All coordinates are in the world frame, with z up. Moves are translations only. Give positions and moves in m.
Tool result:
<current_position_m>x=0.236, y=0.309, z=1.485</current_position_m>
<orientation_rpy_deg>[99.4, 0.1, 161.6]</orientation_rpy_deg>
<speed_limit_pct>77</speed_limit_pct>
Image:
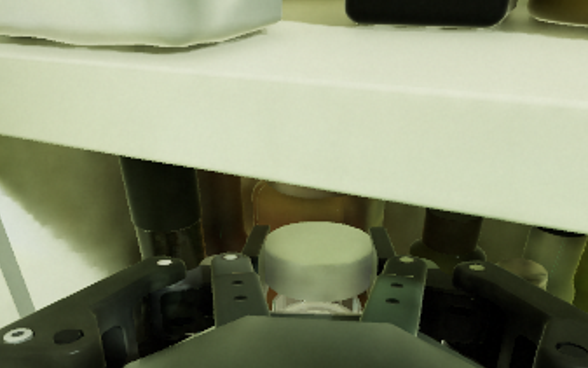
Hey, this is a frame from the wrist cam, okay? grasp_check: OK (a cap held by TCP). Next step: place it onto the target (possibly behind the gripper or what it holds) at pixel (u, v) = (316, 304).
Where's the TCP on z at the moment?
1.485 m

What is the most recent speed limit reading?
77%

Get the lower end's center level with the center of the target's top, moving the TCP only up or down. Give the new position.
x=0.236, y=0.309, z=1.472
